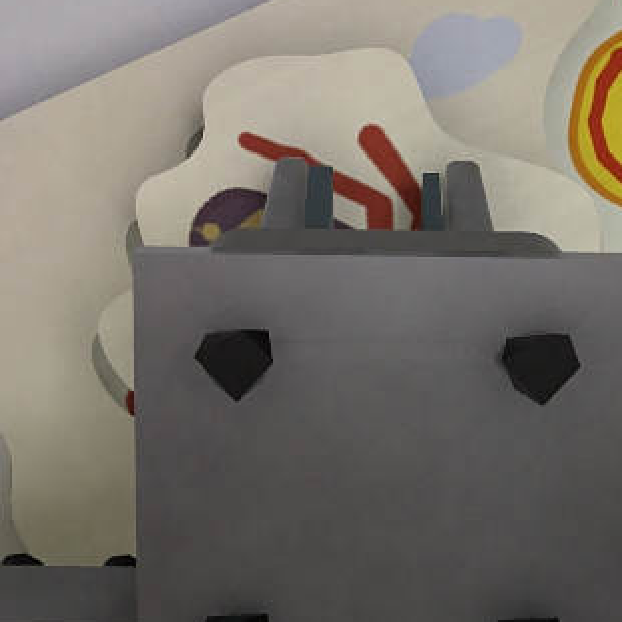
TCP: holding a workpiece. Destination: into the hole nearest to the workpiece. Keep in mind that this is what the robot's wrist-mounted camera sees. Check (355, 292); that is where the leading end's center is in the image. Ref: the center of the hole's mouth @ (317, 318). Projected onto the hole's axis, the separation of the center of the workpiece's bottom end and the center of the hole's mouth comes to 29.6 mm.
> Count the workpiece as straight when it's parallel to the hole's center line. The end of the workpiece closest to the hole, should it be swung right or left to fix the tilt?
It should be swung left.

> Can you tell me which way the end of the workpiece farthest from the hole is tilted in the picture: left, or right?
Left

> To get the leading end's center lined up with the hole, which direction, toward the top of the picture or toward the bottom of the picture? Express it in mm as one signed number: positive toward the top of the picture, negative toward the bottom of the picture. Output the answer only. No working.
-4

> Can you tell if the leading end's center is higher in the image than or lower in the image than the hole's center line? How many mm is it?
higher, 4 mm

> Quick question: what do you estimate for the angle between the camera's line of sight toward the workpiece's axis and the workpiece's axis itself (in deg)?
1 degree

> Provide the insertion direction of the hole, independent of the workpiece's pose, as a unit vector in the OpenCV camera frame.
[-0.28, 0.03, 0.96]

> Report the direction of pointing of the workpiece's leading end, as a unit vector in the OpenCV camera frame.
[-0.01, 0.03, 1.00]

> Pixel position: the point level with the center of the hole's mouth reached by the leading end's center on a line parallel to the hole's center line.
(302, 291)
